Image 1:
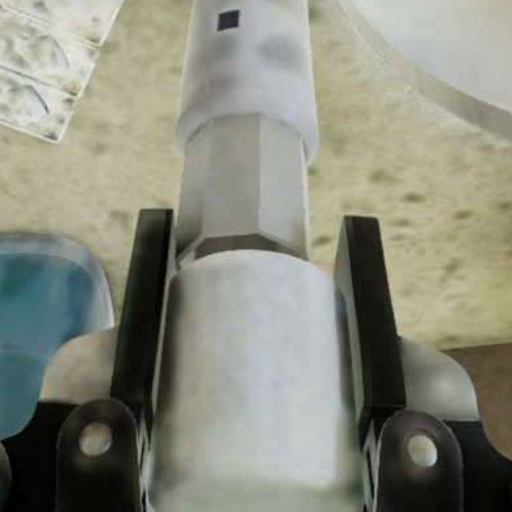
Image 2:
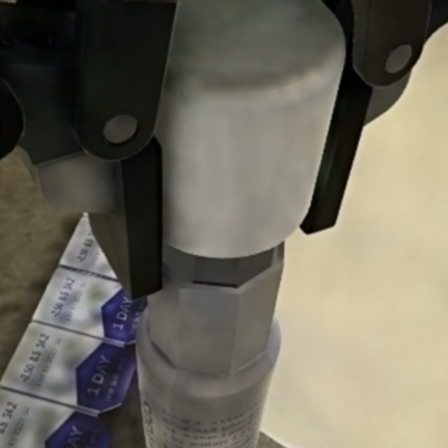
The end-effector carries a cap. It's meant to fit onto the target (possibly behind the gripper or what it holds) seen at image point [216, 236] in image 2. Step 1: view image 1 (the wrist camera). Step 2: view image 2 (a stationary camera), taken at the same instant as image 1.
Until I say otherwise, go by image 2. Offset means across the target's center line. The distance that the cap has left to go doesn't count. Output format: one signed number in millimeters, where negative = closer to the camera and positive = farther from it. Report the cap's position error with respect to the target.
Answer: 4.4
